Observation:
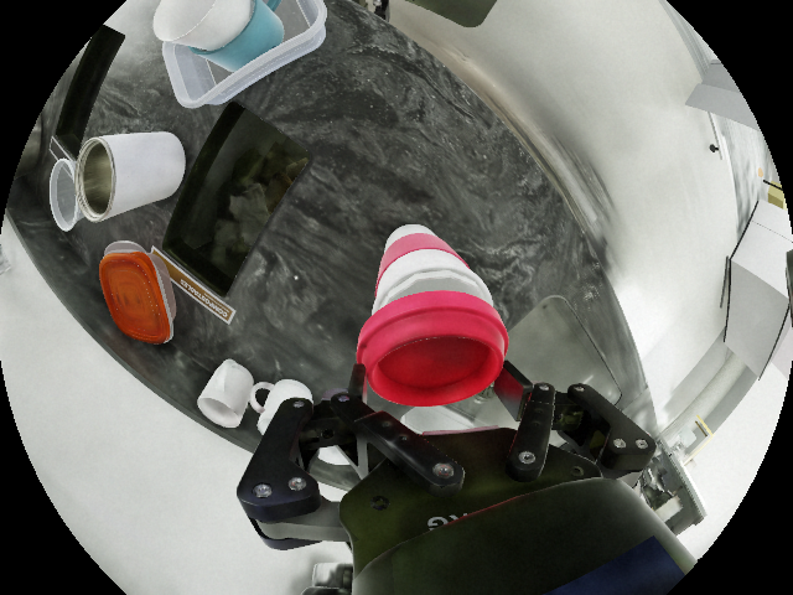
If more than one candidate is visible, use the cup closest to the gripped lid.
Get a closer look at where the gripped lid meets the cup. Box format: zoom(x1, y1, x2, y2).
zoom(320, 190, 550, 420)
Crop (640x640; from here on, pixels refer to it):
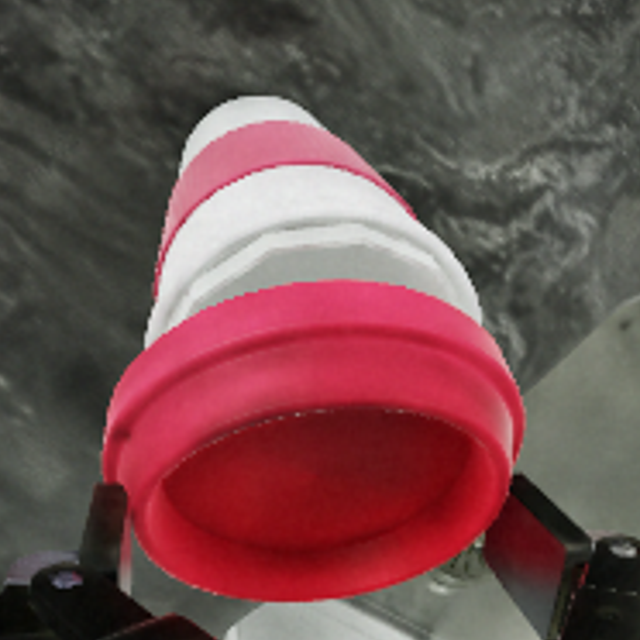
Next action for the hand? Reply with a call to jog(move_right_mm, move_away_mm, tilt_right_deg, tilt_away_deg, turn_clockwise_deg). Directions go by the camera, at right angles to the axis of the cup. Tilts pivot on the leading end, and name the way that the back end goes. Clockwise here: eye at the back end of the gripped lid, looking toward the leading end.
jog(5.6, 4.9, 5, -13, 0)
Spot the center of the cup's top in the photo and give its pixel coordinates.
[324, 388]
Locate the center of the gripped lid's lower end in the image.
[312, 433]
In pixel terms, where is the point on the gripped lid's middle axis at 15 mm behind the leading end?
[320, 490]
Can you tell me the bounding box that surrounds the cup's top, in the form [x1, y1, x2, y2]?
[161, 239, 477, 506]
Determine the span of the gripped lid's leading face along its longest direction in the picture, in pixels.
405
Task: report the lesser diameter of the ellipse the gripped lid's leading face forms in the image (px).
252
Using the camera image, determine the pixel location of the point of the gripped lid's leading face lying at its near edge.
[263, 287]
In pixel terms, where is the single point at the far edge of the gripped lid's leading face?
[343, 530]
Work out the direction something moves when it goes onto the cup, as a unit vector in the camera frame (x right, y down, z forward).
[-0.05, -0.47, 0.88]
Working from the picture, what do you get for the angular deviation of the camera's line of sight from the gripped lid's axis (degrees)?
52.9
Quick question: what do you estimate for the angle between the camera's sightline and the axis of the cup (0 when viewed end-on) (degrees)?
36.4
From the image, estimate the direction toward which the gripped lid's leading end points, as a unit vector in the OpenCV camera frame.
[-0.03, -0.67, 0.74]
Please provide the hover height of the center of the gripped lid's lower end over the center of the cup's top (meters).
0.0217
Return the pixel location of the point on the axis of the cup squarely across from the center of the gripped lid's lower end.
[340, 443]
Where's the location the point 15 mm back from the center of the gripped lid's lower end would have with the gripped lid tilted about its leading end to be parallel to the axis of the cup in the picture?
[323, 478]
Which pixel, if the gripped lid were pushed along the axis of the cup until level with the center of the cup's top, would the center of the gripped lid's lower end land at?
[298, 379]
